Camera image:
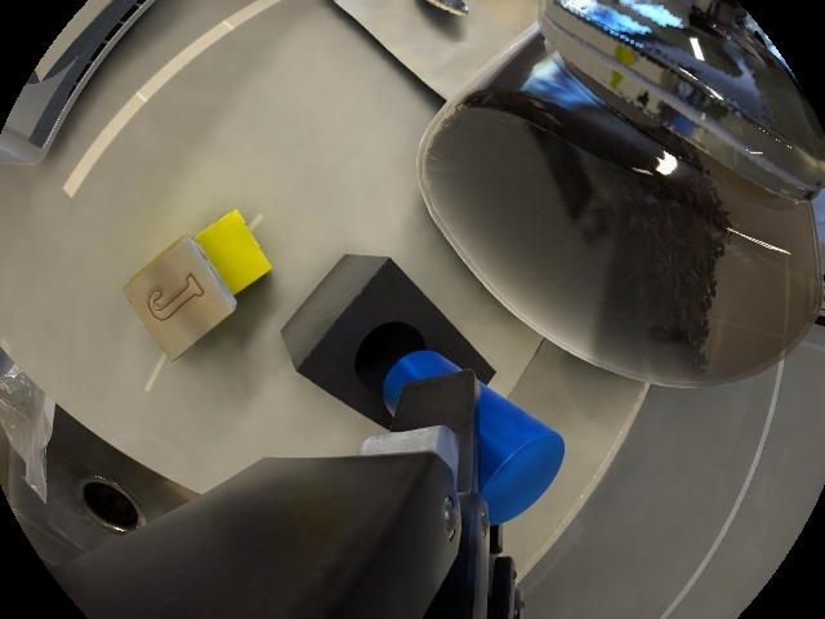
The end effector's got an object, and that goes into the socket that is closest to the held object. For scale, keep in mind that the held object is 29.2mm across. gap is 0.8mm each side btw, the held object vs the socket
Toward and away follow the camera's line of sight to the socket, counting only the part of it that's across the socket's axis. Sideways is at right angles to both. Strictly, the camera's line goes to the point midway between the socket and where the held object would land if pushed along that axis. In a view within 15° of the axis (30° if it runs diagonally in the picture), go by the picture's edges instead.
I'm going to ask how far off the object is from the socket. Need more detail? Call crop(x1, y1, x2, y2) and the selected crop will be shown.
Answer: crop(220, 250, 570, 600)
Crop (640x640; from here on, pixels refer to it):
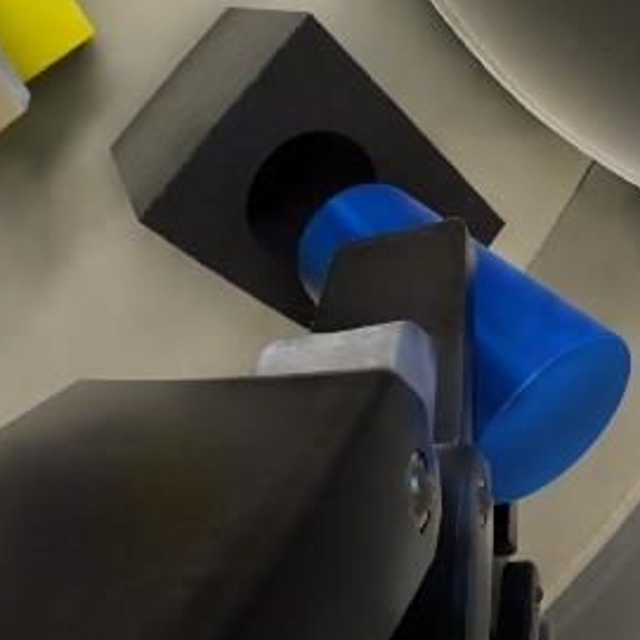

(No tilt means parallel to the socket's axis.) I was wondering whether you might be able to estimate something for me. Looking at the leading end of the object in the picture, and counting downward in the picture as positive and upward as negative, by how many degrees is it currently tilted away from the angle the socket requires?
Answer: -4°

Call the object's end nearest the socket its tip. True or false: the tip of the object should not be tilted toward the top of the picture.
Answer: True

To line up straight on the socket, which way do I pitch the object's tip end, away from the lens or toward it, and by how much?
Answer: Toward the lens, 2°

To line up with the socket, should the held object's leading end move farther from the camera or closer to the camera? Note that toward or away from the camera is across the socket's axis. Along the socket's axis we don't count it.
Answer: Closer

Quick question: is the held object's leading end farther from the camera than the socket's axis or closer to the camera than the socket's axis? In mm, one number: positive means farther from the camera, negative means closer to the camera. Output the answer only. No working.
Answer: +10
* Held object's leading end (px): [362, 248]
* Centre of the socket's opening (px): [315, 201]
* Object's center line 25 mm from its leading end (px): [424, 307]
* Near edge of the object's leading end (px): [314, 212]
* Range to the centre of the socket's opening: 12.0 cm
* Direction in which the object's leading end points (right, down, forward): [-0.42, -0.22, 0.88]
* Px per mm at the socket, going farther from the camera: 4.0
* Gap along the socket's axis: 9 mm
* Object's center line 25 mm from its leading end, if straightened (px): [433, 301]
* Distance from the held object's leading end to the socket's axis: 11 mm
